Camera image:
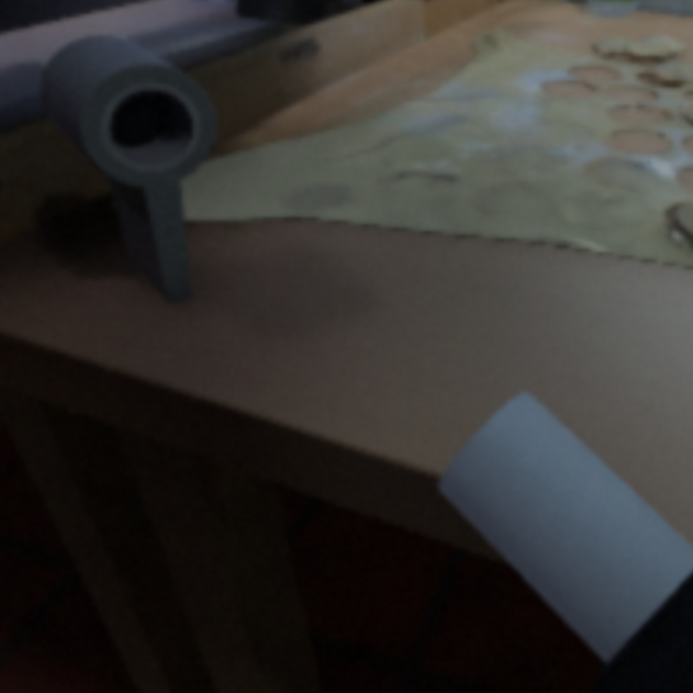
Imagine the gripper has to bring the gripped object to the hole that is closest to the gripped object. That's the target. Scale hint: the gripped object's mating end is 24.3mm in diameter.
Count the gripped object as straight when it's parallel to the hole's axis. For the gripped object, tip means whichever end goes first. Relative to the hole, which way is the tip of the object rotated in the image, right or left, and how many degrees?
Left, 6 degrees

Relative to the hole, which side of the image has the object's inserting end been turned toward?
Left

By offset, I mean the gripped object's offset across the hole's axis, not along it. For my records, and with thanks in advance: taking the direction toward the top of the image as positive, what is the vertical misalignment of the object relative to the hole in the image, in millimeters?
-2.4 mm

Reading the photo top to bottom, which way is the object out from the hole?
Toward the bottom

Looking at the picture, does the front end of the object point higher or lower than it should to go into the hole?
higher

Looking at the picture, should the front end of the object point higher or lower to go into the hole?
lower

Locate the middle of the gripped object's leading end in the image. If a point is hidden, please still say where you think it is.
(483, 439)

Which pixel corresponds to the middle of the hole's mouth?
(153, 128)

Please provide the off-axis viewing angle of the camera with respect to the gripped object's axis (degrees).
81 degrees

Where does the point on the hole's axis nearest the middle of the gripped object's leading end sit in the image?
(518, 405)

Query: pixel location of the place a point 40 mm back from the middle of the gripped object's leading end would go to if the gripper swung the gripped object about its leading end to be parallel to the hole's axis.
(653, 581)

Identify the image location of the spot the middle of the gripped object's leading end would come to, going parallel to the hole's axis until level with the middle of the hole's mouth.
(128, 142)
